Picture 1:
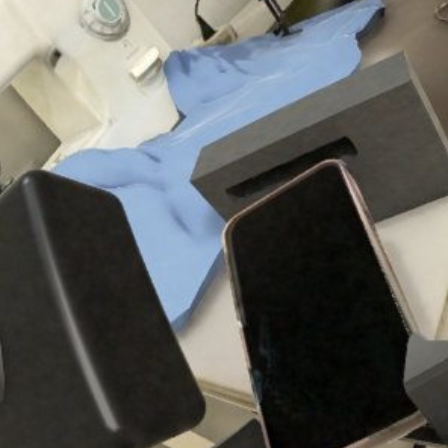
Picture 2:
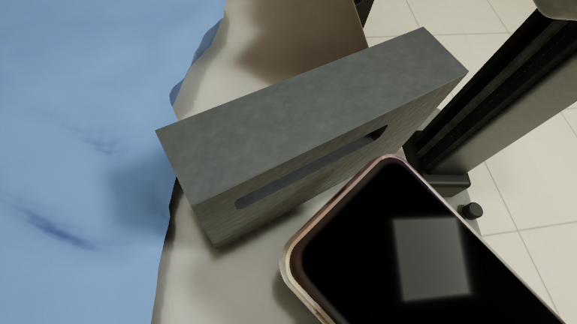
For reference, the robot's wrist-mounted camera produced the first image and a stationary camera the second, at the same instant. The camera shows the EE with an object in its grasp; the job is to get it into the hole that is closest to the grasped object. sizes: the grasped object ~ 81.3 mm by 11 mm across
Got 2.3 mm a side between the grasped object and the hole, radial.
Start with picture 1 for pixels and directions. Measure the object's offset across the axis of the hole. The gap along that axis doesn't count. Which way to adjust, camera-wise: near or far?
Near.
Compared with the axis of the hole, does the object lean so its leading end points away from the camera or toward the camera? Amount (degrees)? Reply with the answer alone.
away, 3.0°
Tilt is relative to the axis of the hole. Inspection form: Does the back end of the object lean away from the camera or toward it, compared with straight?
The back end leans 3.0° toward the camera.
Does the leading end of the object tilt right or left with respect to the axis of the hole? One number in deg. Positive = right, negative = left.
-15.5
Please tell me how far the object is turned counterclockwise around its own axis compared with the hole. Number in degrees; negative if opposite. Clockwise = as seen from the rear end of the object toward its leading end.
0.0
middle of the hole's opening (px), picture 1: [288, 173]
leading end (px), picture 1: [281, 193]
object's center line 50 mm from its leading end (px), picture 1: [299, 258]
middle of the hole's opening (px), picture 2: [316, 165]
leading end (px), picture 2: [331, 197]
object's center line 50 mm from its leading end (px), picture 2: [413, 282]
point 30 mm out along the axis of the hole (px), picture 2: [352, 219]
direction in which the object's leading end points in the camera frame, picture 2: [-0.68, -0.72, 0.14]
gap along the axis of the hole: 17 mm
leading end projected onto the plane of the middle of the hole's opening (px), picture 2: [311, 167]
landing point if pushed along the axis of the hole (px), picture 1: [284, 173]
